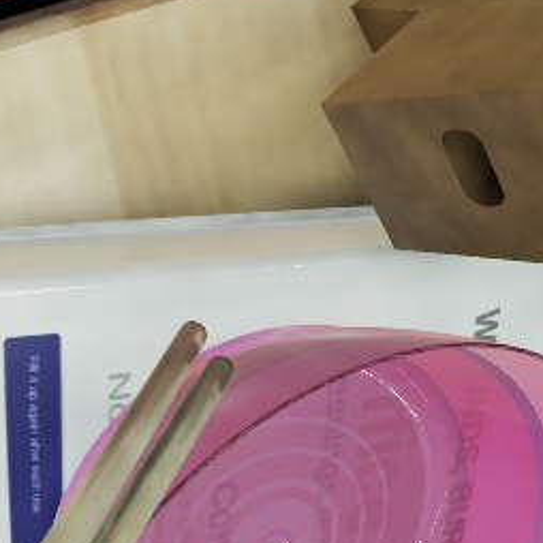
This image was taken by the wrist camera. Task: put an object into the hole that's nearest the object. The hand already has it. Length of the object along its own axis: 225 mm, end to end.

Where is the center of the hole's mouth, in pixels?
[473, 168]
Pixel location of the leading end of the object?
[211, 344]
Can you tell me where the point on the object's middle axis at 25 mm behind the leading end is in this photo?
[119, 495]
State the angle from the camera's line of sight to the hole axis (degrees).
51°
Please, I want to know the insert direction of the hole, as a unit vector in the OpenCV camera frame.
[0.69, -0.62, 0.36]
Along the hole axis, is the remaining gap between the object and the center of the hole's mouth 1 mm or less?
no
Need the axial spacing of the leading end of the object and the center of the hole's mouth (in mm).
52.3 mm
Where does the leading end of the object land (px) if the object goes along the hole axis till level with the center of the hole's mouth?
[428, 123]
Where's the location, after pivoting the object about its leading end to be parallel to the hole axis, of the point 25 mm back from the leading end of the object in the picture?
[78, 474]
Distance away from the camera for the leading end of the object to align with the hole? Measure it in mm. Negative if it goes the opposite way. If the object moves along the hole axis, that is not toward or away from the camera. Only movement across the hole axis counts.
0.7
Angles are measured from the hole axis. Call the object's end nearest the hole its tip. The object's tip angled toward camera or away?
away
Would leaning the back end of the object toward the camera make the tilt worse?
Yes
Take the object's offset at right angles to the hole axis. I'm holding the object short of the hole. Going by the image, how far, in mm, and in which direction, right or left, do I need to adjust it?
10.2 mm, right
